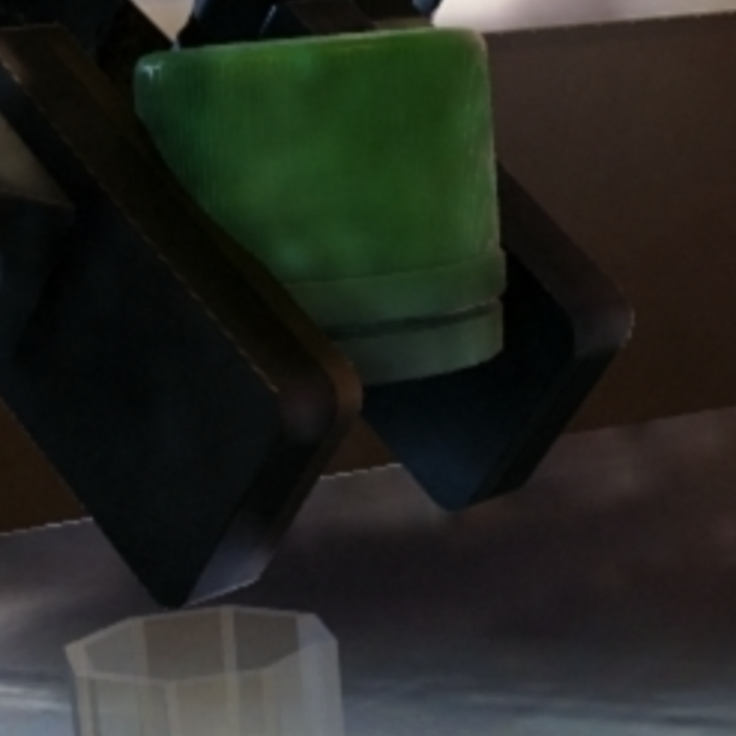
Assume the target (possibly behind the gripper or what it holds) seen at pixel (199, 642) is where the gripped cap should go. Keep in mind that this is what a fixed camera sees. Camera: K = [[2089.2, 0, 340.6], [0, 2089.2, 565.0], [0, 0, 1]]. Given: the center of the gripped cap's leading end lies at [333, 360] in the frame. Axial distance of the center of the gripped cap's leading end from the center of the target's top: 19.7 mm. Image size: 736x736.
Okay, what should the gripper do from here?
Move the gripped cap 1.2 cm left and 0.3 cm towards the camera. Then slide it straight on.
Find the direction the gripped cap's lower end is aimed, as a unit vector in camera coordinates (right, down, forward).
[0.08, 0.96, 0.26]
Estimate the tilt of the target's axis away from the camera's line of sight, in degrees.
74°
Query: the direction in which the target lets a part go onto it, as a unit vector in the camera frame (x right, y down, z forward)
[0.07, 0.96, 0.25]
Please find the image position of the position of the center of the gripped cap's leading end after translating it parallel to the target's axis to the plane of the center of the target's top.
[352, 617]
